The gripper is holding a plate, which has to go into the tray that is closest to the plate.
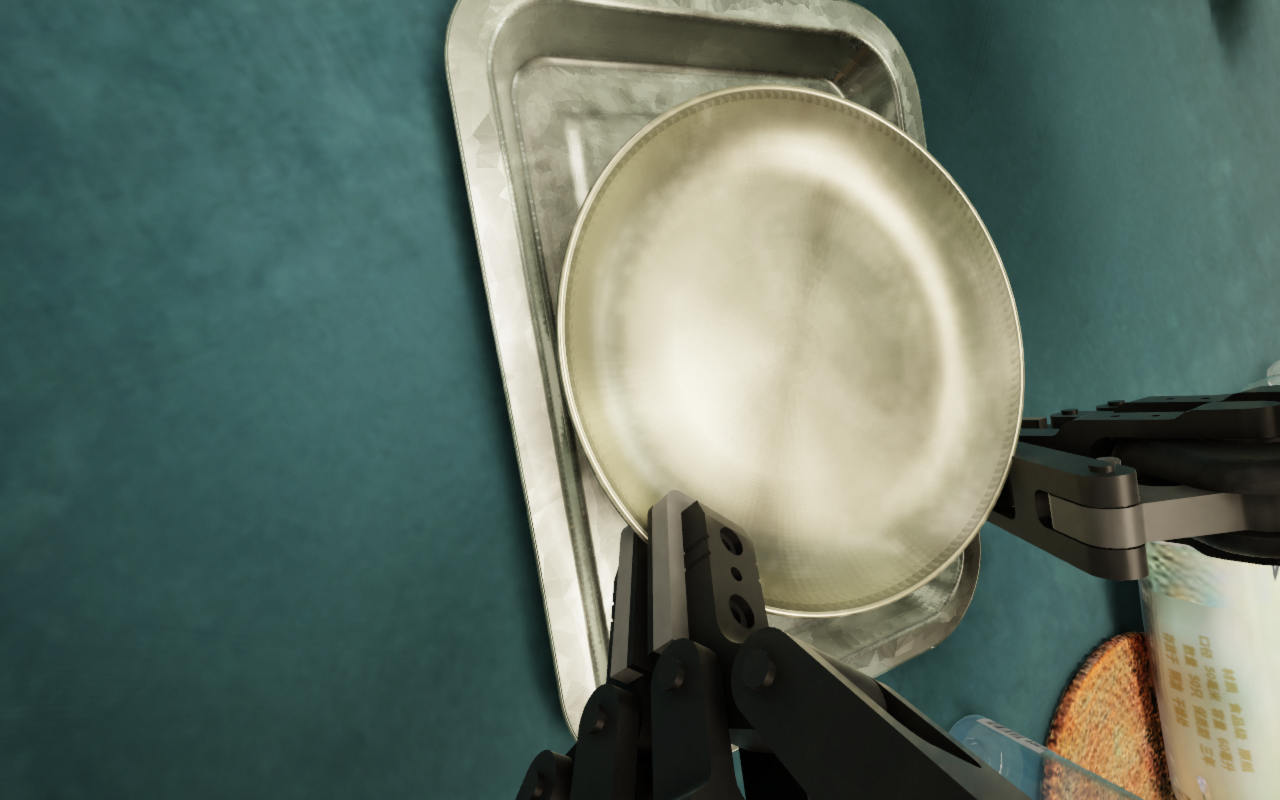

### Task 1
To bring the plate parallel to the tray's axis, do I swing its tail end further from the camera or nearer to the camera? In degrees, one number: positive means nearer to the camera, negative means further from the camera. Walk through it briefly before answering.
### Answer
Leading end at (792, 350)
10 mm back along its center line: (813, 343)
If it were straight, that would be at (816, 346)
The difference has a component of 3.0 px nearer to the camera
At about 2.97 px/mm, that's 3.0 / 2.97 = 1.0 mm
Its tail end leans asin(1.0 / 10) = 6° that way, so its leading end points further from the camera
=> -6

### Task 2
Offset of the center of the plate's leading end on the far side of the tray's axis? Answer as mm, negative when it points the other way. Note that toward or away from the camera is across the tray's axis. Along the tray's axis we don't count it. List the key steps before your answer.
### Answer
Leading end at (792, 350), tray at (768, 353)
Gap along the axis ≈ 34.0 mm
Pushed straight in, it lands at (725, 361)
Its miss has a component of 43.0 px nearer to the camera
Scale that way ≈ 2.44 px/mm
Offset = 43.0 / 2.44 = 17.6 mm
=> -17.6

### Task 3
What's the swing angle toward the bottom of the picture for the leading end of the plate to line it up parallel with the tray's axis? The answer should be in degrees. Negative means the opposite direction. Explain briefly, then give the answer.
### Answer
Leading end at (792, 350)
10 mm back along its center line: (813, 343)
If it were straight, that would be at (816, 346)
The difference has a component of 3.8 px toward the top of the picture
At about 3.8 px/mm, that's 3.8 / 3.8 = 1.0 mm
Its tail end leans asin(1.0 / 10) = 6° that way, so its leading end points toward the bottom of the picture
=> -6

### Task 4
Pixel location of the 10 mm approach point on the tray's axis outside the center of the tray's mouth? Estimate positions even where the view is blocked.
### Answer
(786, 350)

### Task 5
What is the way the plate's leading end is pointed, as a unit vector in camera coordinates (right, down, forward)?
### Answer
[-0.30, 0.11, 0.95]

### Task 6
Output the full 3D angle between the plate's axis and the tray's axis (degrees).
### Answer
8
